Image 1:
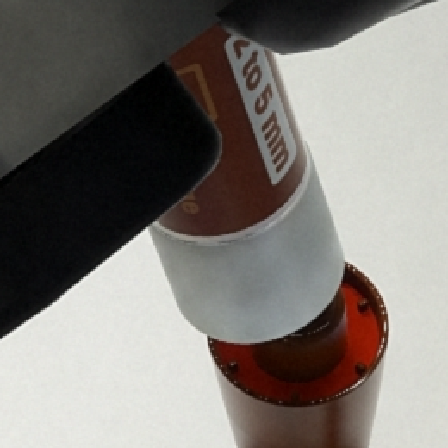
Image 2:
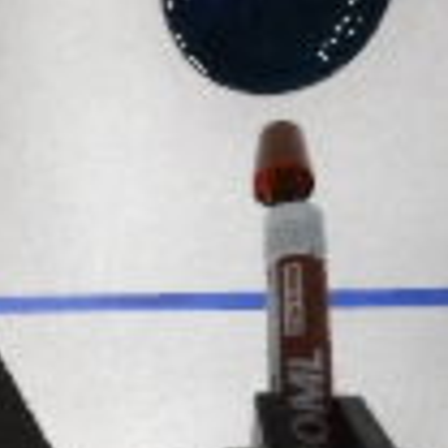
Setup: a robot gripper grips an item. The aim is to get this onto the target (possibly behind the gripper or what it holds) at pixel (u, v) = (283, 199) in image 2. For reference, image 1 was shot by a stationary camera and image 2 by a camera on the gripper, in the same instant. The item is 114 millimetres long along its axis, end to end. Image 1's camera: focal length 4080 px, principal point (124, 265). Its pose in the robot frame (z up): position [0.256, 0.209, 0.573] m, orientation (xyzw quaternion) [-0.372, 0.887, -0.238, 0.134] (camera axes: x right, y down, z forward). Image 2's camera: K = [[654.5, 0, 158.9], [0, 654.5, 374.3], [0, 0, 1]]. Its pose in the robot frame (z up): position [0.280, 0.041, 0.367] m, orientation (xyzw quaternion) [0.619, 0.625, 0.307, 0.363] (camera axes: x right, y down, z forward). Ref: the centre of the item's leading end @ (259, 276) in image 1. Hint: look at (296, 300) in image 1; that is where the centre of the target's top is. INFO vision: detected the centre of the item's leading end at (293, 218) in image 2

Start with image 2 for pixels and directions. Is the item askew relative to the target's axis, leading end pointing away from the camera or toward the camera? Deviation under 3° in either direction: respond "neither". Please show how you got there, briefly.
Leading end at (293, 218)
50 mm back along its center line: (300, 377)
If it were straight, that would be at (301, 355)
The difference has a component of 25.8 px away from the camera
At about 2.12 px/mm, that's 25.8 / 2.12 = 12.2 mm
Its rear end leans asin(12.2 / 50) = 14° that way, so its leading end points toward the camera
=> Toward
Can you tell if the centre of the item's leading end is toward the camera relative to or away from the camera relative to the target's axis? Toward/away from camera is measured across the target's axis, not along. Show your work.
Image 2: leading end at (293, 218), target at (283, 199)
Image 1: leading end at (259, 276), target at (296, 300)
Let g be the gap along the axis, d the offset away from image 2's camera, and s the offset to the right in image 2
s ≈ 2.6 mm
In image 2 it looks 5.8 mm out along the axis: 0.67 g + 0.75 d - 0.01 s = 5.8
In image 1 it looks -3.6 mm across the axis (right is positive): -0.79 d - 0.61 s = -3.6
Solving: g = 5.8 mm, d = 2.5 mm
=> Away
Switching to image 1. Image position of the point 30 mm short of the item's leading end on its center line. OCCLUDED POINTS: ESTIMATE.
(189, 81)
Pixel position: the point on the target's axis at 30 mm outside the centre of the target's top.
(288, 140)
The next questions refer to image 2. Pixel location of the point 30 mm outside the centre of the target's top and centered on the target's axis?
(286, 273)
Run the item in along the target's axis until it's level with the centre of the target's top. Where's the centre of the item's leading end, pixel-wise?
(292, 204)
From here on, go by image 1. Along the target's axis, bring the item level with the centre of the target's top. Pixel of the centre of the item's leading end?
(261, 306)
